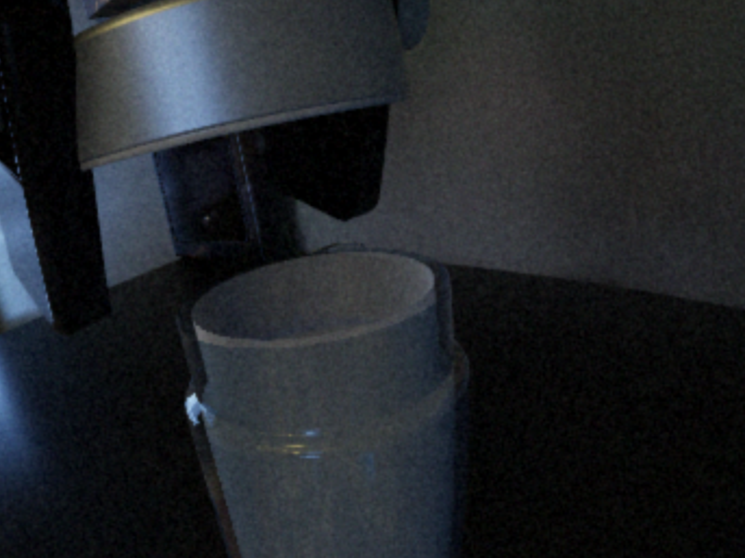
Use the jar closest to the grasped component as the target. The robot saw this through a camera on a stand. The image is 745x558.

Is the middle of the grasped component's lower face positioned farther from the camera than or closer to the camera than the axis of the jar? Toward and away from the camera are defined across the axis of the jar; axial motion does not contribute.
closer
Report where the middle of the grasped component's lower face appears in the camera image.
(232, 131)
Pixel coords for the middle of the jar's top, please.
(322, 359)
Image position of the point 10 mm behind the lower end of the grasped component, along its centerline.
(213, 54)
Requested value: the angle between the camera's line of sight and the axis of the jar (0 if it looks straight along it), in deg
64
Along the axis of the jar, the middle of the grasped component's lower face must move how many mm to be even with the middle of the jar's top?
35 mm
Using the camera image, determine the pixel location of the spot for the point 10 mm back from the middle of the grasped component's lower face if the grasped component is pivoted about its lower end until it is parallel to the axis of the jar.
(214, 54)
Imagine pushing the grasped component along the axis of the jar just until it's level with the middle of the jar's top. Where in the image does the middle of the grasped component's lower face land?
(284, 380)
